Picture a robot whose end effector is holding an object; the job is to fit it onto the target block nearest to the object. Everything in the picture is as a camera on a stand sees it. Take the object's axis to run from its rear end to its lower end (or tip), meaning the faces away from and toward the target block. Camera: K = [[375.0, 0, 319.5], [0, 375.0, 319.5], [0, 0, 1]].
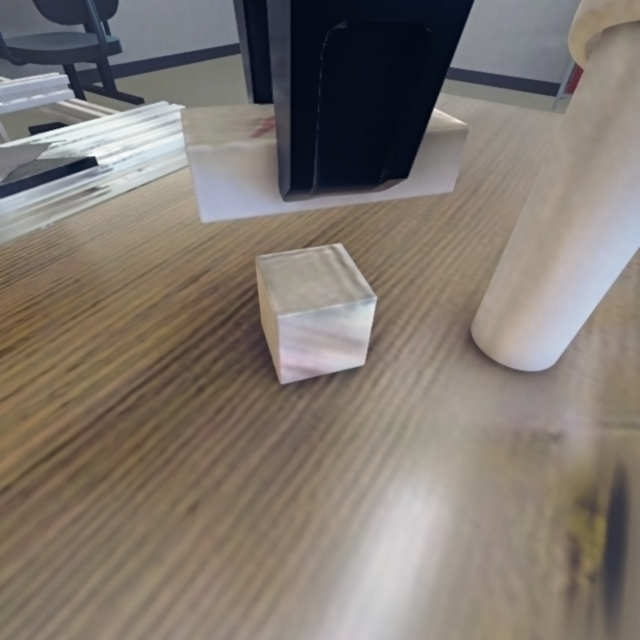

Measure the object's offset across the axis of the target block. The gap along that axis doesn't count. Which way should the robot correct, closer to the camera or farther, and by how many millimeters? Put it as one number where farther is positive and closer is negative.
-5.1 mm

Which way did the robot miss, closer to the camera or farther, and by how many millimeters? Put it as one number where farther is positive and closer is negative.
+5.1 mm

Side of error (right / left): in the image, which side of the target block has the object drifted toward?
Right

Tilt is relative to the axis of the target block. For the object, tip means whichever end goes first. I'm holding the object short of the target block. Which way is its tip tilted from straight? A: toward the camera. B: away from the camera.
A

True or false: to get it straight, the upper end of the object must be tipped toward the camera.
True
